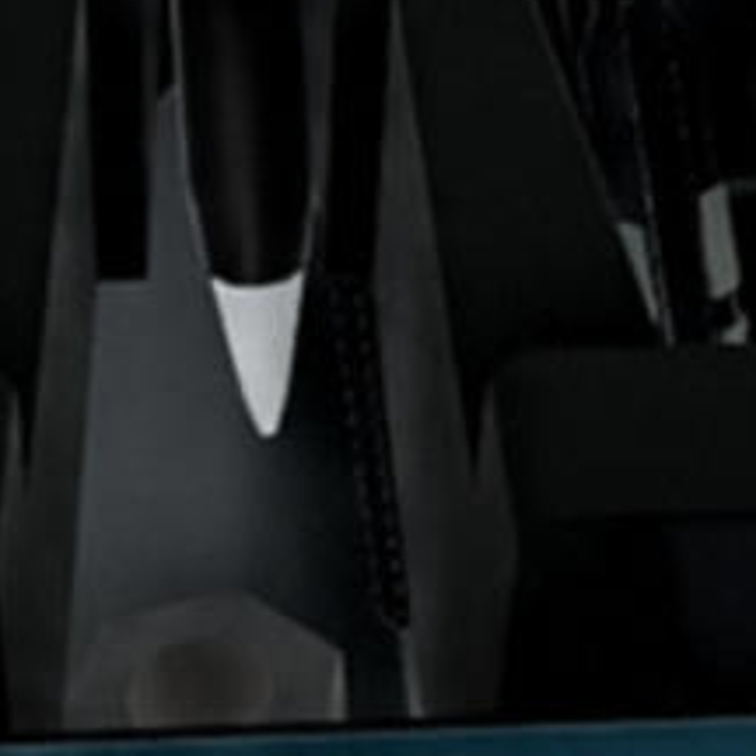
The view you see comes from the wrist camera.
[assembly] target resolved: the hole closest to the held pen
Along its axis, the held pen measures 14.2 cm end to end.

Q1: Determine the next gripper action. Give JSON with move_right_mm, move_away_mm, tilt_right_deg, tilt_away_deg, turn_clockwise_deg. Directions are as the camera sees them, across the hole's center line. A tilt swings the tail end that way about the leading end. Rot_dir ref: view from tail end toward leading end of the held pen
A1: {"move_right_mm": -6.7, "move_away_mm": -7.0, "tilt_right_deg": 1, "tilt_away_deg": 0, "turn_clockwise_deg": 0}
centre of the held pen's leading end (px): (267, 429)
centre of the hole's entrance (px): (200, 692)
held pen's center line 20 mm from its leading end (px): (252, 202)
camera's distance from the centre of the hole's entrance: 15.1 cm
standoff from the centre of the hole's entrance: 17.2 mm
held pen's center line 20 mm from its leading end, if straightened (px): (255, 201)
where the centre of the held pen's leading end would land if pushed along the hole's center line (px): (278, 619)
